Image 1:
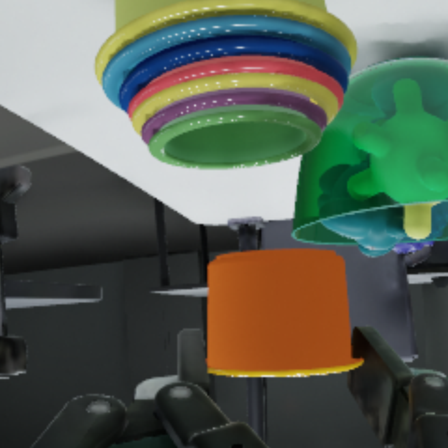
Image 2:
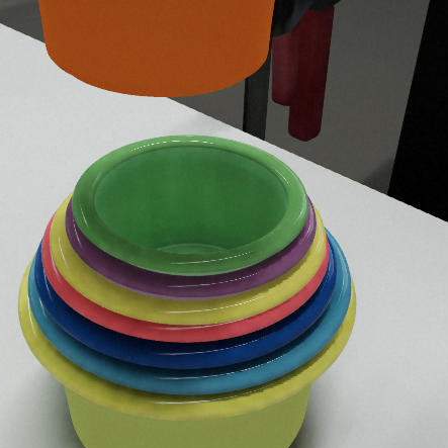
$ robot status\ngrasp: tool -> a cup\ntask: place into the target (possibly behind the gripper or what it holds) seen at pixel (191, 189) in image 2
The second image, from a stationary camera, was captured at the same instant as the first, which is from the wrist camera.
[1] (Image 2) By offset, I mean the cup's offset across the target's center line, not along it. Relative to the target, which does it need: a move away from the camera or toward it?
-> away
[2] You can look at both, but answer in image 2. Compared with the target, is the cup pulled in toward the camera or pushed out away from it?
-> Pulled in
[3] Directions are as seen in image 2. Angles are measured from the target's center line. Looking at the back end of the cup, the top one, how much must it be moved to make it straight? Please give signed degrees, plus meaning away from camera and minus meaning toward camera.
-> -2°
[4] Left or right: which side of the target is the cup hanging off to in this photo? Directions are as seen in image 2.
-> left
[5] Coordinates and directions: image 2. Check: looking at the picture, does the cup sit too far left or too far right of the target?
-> Too far left
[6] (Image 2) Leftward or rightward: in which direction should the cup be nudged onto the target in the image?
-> Rightward
